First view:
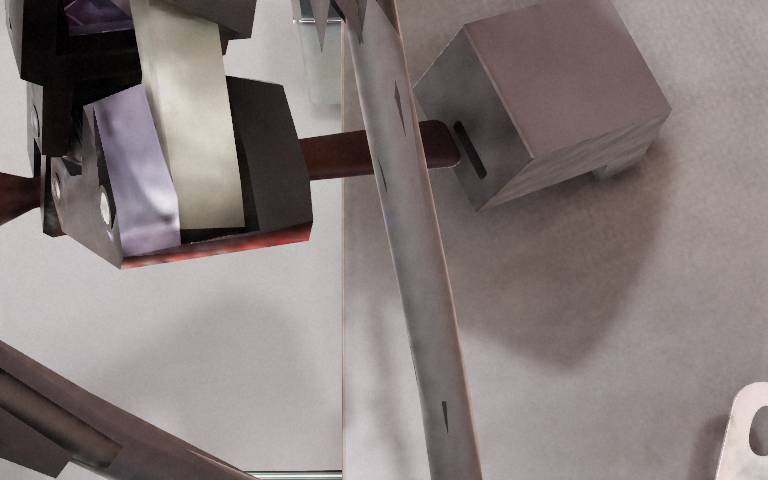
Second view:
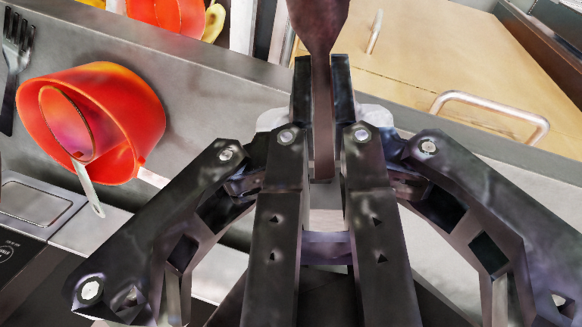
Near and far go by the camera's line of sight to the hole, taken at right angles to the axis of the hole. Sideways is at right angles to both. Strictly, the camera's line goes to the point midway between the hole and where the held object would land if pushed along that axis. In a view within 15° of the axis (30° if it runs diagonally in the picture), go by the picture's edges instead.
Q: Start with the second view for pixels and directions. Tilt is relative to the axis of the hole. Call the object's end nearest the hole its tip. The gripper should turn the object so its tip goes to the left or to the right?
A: So the tip goes to the right.

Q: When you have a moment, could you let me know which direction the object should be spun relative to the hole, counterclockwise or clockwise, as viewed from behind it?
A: Clockwise

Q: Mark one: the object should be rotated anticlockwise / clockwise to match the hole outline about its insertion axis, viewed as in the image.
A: clockwise

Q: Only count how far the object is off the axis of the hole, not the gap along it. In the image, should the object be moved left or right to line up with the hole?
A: Left

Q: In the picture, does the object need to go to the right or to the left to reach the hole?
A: It needs to go to the left.

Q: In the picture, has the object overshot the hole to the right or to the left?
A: It has overshot to the right.
